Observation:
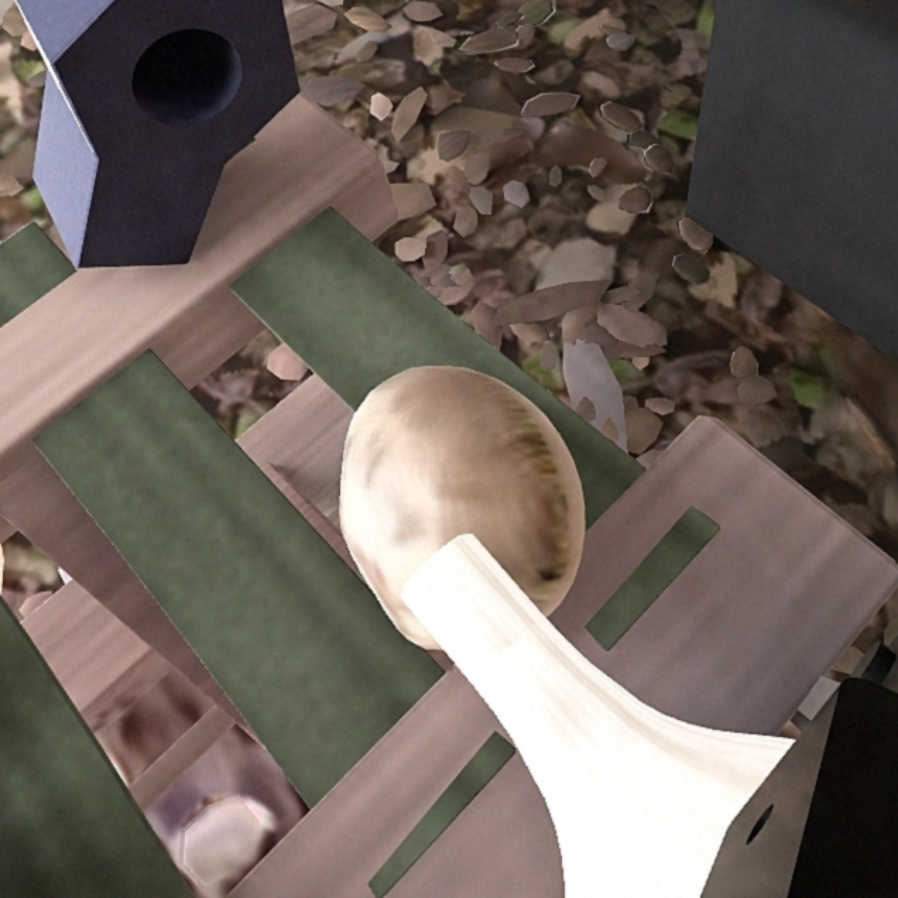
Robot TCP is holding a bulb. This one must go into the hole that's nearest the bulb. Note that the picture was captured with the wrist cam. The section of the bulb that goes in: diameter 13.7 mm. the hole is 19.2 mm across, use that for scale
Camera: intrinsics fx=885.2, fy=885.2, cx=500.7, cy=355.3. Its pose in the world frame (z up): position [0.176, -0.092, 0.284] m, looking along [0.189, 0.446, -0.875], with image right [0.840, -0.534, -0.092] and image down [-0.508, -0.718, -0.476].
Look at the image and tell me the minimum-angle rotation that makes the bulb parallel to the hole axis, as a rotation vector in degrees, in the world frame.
[-11, 0, -9]
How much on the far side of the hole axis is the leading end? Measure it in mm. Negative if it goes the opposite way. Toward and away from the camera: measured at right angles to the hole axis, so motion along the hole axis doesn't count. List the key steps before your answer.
Leading end at (433, 561), hole at (188, 79)
Gap along the axis ≈ 97.5 mm
Pushed straight in, it lands at (145, 88)
Its miss has a component of 12.9 px to the near side
Scale that way ≈ 5.02 px/mm
Offset = 12.9 / 5.02 = 2.6 mm
Final answer: -2.6
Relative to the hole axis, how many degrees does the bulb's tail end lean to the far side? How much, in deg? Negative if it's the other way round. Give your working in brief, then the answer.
If it were straight, the bulb would be seen about 72° from end-on
It's seen about 83° from end-on
Its tail end leans 83 - 72 = 11° to the far side, so its leading end points to the near side
Final answer: 11
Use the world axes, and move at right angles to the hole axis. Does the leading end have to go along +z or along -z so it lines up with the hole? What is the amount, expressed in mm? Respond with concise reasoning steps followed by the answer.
Move right ≈ 7.0 mm, along [1.00, 0.00, 0.04]
Move to the far side ≈ 2.6 mm, along [0.04, 0.00, -1.00]
z: 7.0 × 0.04 + 2.6 × -1.0 = -2.3 mm
Final answer: 2.3 mm -z
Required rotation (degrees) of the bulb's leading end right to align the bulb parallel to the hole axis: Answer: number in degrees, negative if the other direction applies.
9
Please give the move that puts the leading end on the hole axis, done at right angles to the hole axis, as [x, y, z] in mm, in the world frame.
[7.1, 0.0, -2.3]
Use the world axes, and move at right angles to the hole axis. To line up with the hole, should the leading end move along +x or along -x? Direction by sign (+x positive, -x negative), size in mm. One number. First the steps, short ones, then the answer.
Move right ≈ 7.0 mm, along [1.00, 0.00, 0.04]
Move to the far side ≈ 2.6 mm, along [0.04, 0.00, -1.00]
x: 7.0 × 1.0 + 2.6 × 0.04 = 7.1 mm
Final answer: 7.1
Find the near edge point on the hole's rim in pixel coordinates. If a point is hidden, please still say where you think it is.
(163, 36)
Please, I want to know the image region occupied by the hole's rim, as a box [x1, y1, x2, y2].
[132, 29, 241, 125]
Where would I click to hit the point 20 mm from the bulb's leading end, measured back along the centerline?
(546, 693)
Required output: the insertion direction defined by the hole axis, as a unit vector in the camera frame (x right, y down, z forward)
[-0.53, -0.72, 0.45]
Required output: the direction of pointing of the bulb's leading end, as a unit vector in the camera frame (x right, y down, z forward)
[-0.67, -0.70, 0.24]
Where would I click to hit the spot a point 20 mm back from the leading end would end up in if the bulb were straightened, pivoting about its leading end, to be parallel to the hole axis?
(523, 710)
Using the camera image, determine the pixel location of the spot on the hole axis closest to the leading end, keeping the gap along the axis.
(485, 534)
